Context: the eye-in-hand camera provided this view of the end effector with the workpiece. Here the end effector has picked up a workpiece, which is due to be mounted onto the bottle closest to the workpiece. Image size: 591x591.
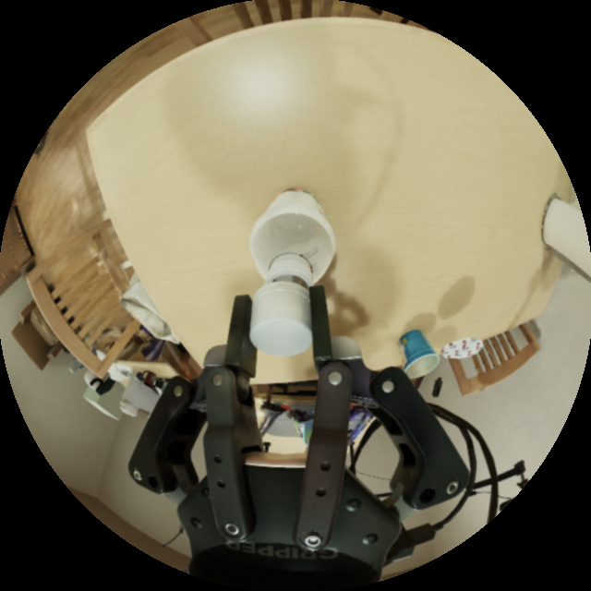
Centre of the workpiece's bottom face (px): (283, 304)
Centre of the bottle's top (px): (288, 292)
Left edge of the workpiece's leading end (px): (253, 302)
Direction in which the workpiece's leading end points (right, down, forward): [0.01, -0.67, 0.74]
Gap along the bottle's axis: 2.1 mm
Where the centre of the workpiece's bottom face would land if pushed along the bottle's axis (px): (283, 302)
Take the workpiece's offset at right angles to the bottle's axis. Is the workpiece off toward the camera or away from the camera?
away from the camera
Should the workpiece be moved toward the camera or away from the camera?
toward the camera
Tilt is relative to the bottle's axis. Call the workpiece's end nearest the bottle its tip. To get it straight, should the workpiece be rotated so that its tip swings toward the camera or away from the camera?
Away from the camera
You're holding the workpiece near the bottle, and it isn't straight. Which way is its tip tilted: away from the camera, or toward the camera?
toward
